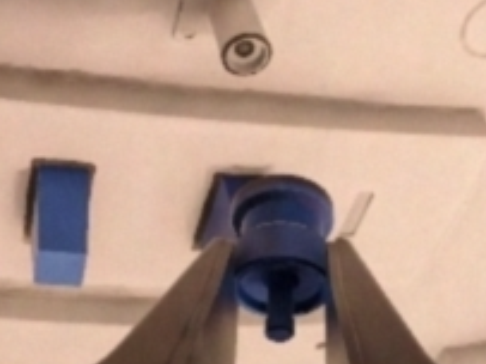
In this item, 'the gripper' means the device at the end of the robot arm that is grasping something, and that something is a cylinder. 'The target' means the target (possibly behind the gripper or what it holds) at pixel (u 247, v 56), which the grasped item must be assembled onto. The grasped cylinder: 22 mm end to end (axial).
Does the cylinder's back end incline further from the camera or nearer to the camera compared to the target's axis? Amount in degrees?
4° nearer
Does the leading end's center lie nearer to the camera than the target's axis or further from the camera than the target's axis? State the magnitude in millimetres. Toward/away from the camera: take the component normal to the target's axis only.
9.5 mm further
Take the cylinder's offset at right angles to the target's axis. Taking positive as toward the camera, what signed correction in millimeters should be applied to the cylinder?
+9.5 mm
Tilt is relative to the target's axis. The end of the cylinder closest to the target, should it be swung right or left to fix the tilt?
It should be swung left.
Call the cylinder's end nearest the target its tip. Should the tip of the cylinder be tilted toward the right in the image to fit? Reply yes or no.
no
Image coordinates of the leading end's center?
(282, 207)
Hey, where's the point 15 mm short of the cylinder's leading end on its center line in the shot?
(280, 290)
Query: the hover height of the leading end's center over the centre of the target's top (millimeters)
24.7
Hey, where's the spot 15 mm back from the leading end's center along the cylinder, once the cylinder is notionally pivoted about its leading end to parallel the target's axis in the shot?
(310, 288)
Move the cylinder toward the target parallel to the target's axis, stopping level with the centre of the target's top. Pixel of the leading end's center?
(247, 103)
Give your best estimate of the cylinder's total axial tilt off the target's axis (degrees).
15
